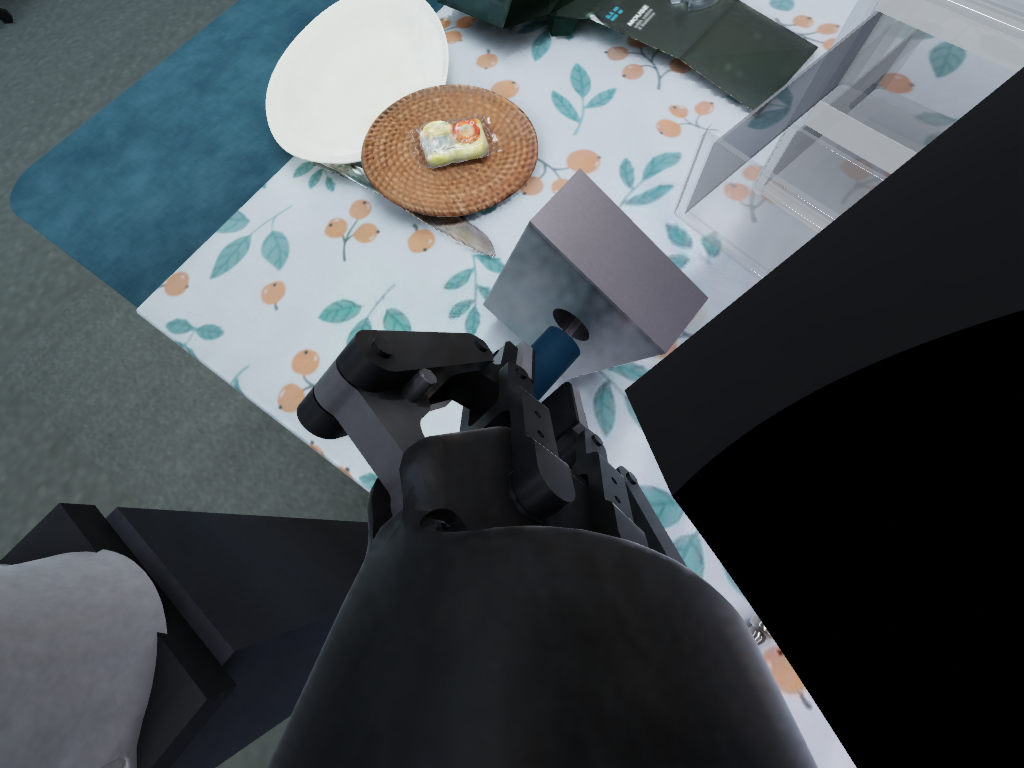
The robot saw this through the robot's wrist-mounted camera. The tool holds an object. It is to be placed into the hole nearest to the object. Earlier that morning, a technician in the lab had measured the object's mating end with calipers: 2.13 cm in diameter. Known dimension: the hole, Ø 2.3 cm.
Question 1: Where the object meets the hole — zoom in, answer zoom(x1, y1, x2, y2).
zoom(520, 300, 620, 400)
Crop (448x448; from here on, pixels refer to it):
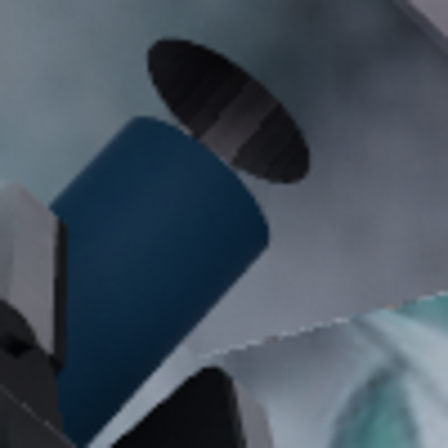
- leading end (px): (197,184)
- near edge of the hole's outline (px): (255,78)
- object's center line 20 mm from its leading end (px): (81,309)
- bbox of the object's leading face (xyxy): [125, 114, 272, 251]
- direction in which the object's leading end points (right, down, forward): [0.67, -0.72, 0.20]
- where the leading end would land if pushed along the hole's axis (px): (244,128)
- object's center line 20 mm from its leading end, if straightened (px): (87,314)
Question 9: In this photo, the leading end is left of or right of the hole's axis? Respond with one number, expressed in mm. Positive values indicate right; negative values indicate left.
2.7
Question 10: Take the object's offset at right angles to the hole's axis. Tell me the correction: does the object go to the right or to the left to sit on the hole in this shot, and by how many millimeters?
To the left, 2.7 millimeters
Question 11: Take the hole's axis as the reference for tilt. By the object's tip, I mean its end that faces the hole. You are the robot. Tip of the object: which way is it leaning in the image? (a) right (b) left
a
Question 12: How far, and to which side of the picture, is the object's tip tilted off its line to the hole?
2° to the right
